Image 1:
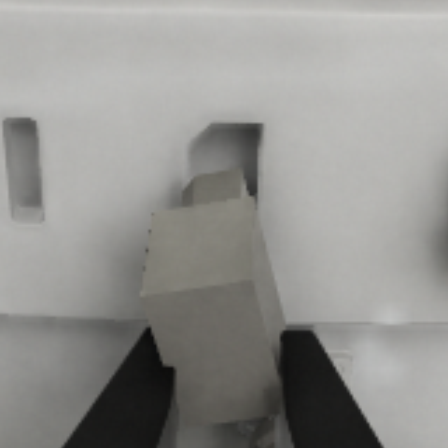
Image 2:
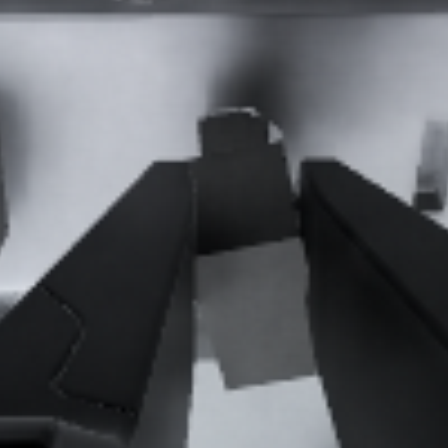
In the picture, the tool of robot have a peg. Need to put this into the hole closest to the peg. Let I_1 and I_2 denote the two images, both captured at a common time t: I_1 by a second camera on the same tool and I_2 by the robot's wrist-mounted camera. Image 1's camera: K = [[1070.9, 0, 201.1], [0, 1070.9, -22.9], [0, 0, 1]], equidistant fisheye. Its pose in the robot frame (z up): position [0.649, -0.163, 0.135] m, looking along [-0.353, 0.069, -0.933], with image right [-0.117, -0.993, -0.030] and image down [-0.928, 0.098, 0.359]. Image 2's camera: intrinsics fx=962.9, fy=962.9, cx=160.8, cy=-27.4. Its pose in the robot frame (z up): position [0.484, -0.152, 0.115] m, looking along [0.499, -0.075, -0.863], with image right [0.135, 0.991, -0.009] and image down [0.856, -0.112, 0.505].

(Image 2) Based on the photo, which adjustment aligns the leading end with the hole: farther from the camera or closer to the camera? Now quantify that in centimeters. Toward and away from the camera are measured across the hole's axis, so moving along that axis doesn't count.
0.37 cm farther
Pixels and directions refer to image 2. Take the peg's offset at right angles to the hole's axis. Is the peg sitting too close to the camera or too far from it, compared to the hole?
Too close
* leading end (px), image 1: (224, 224)
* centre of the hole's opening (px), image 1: (222, 185)
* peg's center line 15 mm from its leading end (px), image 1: (220, 297)
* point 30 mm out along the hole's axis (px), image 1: (218, 329)
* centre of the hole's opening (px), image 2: (241, 163)
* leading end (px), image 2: (241, 162)
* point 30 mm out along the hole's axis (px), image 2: (259, 348)
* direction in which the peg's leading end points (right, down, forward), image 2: [-0.01, -0.48, 0.88]
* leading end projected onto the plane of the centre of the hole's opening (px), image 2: (240, 142)
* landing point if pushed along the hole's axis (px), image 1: (224, 208)
